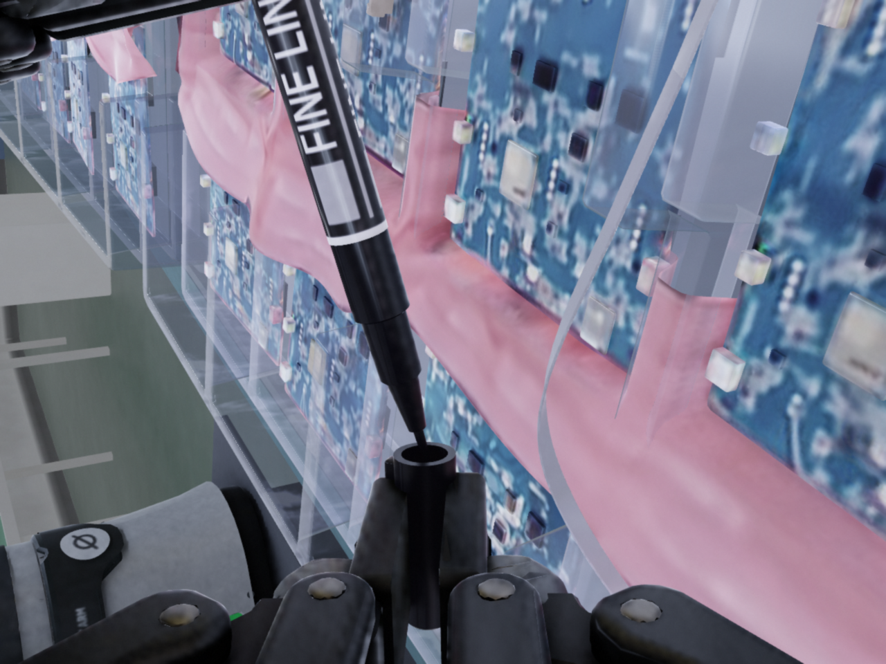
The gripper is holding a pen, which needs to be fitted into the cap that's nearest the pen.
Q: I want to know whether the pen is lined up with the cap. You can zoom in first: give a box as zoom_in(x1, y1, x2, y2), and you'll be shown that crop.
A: zoom_in(340, 310, 530, 500)
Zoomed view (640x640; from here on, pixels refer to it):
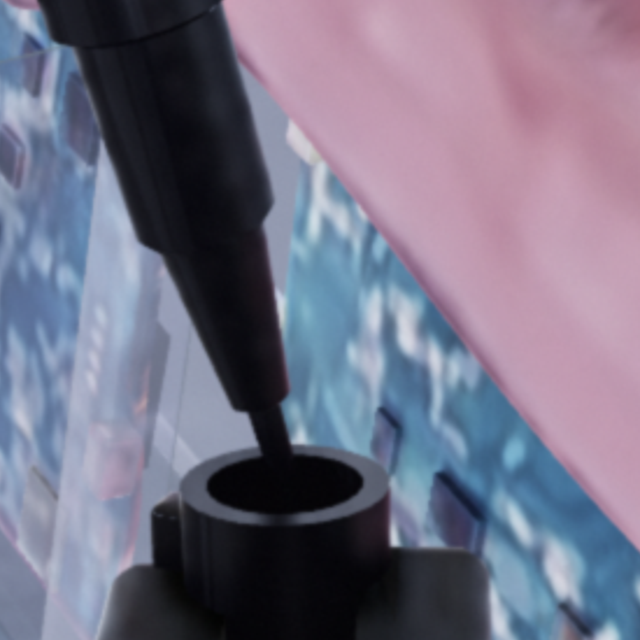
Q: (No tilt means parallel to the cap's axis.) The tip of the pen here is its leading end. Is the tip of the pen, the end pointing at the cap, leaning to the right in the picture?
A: Yes
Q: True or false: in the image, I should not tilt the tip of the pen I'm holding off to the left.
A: False
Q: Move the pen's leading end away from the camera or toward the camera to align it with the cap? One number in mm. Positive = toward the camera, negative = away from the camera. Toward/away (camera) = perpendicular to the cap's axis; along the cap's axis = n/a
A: 0.5
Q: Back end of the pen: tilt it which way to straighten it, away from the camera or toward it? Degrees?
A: Away from the camera, 4°
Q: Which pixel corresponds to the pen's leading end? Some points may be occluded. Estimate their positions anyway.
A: (283, 472)
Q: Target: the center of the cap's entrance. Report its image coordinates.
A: (284, 485)
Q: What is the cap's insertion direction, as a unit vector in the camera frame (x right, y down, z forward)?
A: [0.02, 0.96, 0.27]
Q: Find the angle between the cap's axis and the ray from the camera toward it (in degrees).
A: 67°
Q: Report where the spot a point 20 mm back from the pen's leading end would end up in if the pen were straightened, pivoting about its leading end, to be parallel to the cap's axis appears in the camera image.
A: (272, 102)
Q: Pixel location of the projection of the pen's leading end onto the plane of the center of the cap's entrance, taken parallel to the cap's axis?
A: (283, 481)
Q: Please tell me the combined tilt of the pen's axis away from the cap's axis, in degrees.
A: 14°
